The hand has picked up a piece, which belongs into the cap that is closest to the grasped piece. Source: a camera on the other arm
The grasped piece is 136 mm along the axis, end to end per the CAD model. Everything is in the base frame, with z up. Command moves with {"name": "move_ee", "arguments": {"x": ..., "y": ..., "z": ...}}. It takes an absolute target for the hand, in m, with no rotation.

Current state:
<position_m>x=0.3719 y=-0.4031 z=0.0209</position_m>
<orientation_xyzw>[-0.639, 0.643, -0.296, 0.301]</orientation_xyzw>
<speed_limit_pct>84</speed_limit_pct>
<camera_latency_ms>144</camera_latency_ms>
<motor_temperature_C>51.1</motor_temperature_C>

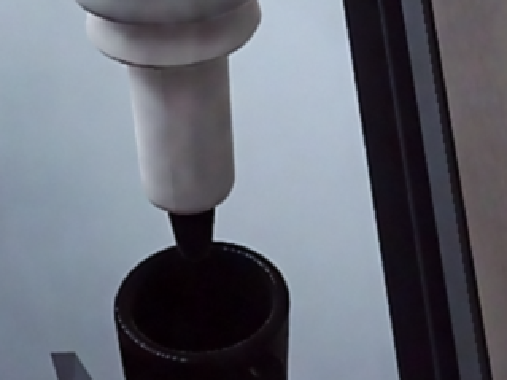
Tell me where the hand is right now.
x=0.3719 y=-0.4031 z=0.0209
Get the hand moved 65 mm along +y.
{"name": "move_ee", "arguments": {"x": 0.3719, "y": -0.3381, "z": 0.0209}}
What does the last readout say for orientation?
[-0.639, 0.643, -0.296, 0.301]
